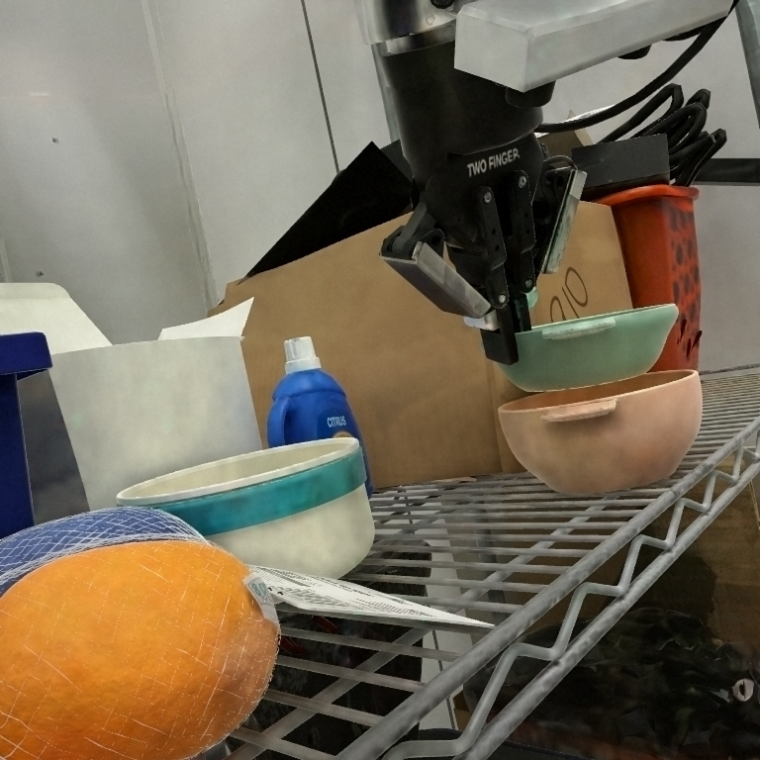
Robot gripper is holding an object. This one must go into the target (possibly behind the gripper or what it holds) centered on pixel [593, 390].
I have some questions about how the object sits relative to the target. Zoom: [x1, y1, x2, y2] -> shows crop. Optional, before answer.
[360, 180, 720, 540]
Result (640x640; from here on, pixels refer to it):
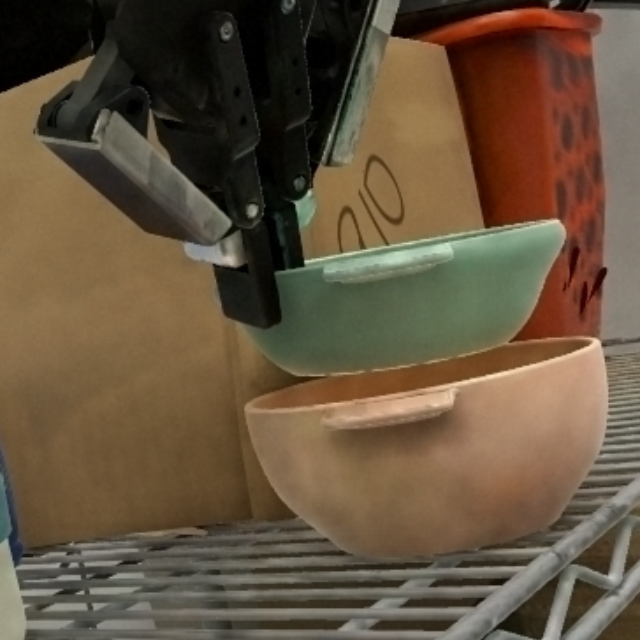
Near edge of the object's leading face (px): x=400, y=368
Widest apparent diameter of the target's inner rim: 347 px
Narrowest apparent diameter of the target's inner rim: 31 px
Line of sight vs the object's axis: 84.0°
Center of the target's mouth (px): x=413, y=373
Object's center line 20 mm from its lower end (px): x=389, y=300

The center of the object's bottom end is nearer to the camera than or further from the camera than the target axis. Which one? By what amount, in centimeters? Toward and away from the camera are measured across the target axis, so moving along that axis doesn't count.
Unclear from this view: probably between 0.3 cm nearer and 2.5 cm further. A closer look or another angle would help.
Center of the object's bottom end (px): x=398, y=355

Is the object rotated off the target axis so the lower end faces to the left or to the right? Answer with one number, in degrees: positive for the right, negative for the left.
-2.0

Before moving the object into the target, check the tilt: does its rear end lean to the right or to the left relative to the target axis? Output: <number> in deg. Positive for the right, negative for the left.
2.0
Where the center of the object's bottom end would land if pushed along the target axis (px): x=401, y=372

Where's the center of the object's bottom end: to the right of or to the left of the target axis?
Left

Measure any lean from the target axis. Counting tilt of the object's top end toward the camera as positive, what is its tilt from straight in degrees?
1.6°

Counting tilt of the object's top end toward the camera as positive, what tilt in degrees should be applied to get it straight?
-1.6°
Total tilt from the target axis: 2.5°
